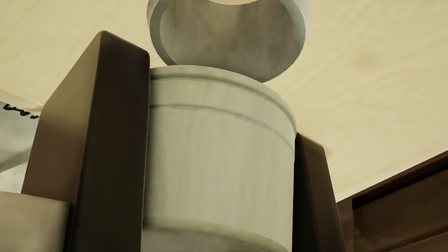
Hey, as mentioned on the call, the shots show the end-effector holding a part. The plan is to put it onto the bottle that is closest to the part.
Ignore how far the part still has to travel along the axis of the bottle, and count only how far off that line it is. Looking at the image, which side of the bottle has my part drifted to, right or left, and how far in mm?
Left, 3.4 mm
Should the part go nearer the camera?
Yes
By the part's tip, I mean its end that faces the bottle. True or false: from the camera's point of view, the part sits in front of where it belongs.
False
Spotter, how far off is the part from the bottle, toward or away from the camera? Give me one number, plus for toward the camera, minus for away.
-10.9 mm
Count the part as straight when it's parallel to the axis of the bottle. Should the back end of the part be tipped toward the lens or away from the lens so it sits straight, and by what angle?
Toward the lens, 6°
